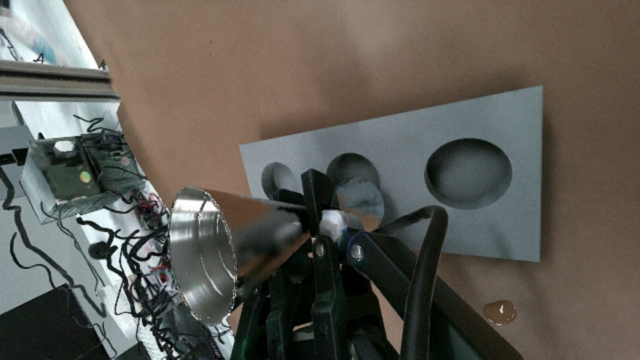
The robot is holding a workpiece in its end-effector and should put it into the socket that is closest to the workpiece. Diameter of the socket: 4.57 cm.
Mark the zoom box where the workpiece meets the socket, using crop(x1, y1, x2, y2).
crop(60, 10, 410, 360)
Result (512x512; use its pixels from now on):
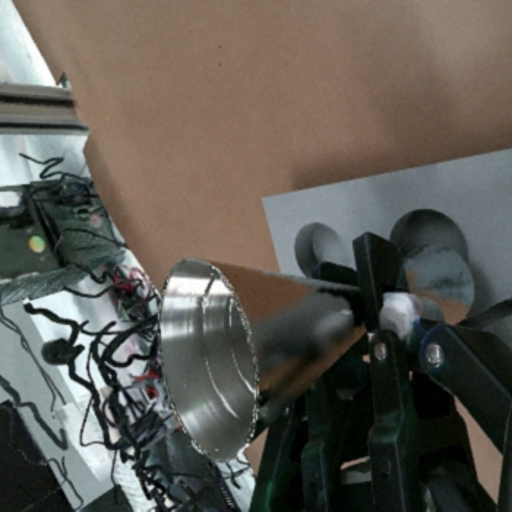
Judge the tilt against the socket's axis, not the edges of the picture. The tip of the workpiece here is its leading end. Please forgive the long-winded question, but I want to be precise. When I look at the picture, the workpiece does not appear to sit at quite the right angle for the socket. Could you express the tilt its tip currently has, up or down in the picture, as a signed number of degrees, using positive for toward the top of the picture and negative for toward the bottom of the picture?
-11°
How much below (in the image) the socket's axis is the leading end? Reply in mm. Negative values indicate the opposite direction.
+14.5
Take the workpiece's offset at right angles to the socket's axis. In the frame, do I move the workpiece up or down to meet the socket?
up
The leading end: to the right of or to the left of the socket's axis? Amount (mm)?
9.1 mm right
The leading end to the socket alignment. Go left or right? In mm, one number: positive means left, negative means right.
+9.1
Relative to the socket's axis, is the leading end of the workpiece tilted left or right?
right
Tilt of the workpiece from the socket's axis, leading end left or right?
right
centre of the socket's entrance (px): [426, 250]
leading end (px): [433, 285]
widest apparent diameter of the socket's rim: 84 px
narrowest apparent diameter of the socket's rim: 75 px
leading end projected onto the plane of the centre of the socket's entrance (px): [440, 278]
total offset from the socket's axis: 17.1 mm
